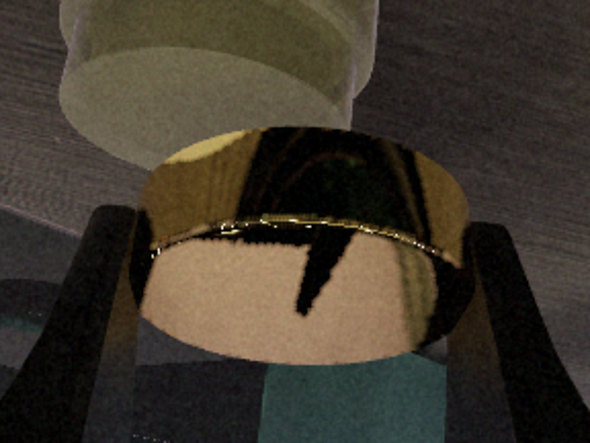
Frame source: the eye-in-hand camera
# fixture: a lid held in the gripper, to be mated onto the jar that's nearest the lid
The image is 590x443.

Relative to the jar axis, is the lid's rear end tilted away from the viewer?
no
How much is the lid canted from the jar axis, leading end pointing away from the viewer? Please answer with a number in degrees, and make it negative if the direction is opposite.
+9
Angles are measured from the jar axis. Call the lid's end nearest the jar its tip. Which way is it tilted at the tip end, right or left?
left
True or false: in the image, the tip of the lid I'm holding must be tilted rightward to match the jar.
True
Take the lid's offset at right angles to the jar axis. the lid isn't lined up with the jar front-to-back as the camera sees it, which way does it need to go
forward, toward the camera
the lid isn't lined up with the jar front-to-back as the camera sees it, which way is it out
back, away from the camera
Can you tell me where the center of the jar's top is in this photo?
(204, 128)
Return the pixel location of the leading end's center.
(302, 221)
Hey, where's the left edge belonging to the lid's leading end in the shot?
(138, 207)
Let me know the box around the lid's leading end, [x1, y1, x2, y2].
[138, 125, 467, 289]
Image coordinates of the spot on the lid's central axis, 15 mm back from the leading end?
(299, 303)
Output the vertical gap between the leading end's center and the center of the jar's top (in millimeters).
11.2 mm
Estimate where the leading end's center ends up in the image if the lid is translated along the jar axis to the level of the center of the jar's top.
(308, 161)
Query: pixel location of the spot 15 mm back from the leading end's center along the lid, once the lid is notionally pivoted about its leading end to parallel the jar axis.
(293, 307)
